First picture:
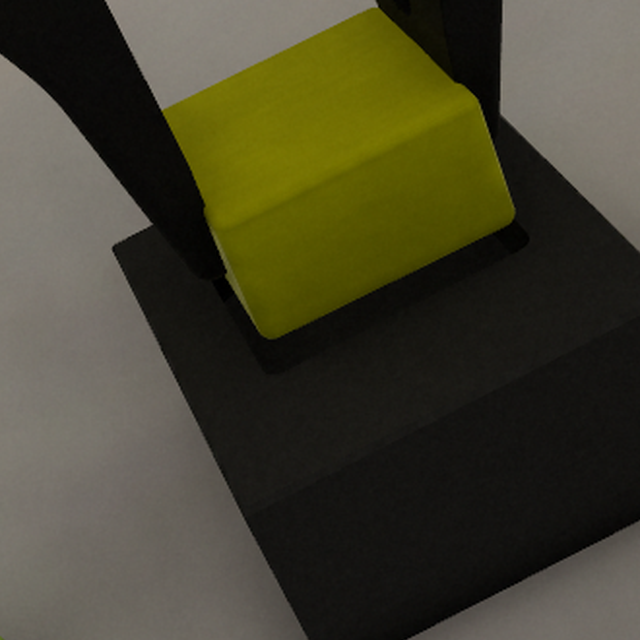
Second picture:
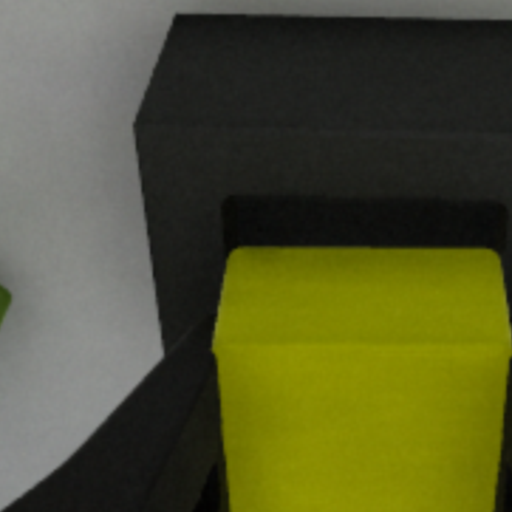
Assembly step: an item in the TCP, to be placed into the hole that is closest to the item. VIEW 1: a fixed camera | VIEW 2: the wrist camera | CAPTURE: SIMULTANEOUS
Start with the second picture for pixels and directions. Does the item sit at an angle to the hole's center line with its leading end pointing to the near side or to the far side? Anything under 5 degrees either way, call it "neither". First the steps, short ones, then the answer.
If it were straight, the item would be seen about 46° from end-on
It's seen about 45° from end-on
Its back end leans 46 - 45 = 1° to the near side, so its leading end points to the far side
=> neither

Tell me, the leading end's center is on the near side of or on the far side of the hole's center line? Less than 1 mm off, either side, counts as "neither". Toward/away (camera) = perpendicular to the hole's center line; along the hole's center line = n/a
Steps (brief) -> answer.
The second picture: leading end at [364, 344], hole at [363, 305]
The first picture: leading end at [348, 224], hole at [351, 242]
Let g be the gap along the axis, d the offset away from the second picture's camera, and s the offset to the right in the second picture
s ≈ 0.3 mm
In the second picture it looks 4.2 mm out along the axis: 0.69 g + 0.72 d = 4.2
In the first picture it looks 1.9 mm out along the axis: 0.83 g - 0.55 d + 0.05 s = 1.9
Solving: g = 3.8 mm, d = 2.2 mm
=> far side

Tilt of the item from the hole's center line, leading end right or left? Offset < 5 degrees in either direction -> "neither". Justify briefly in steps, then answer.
Leading end at [364, 344]
10 mm back along its center line: [363, 415]
If it were straight, that would be at [360, 416]
The difference has a component of 2.7 px right
At about 9.84 px/mm, that's 2.7 / 9.84 = 0.3 mm
Its back end leans asin(0.3 / 10) = 2° that way, so its leading end points left
=> neither

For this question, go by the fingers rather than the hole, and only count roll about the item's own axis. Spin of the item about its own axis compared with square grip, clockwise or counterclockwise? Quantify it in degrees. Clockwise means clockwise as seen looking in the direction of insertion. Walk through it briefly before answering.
Across its leading end, its midline runs from [235, 343] to [492, 344]
Square in the fingers, that would run from [235, 342] to [492, 345]
So it's rolled about 0°
=> 0 degrees

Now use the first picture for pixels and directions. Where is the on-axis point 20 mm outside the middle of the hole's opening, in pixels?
[286, 91]

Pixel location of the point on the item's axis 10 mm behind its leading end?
[317, 146]

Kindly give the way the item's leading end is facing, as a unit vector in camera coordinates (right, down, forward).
[0.37, 0.76, 0.53]

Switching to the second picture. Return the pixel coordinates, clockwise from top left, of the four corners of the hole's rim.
[219, 194], [509, 201], [490, 402], [236, 395]

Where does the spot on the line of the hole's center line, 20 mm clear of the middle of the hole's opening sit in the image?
[356, 452]

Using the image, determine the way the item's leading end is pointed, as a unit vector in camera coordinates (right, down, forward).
[0.00, -0.51, 0.86]

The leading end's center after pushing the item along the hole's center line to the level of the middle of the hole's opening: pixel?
[365, 319]

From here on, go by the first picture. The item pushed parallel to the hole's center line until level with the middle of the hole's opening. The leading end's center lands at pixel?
[359, 251]

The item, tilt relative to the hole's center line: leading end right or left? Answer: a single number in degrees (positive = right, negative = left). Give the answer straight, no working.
-1
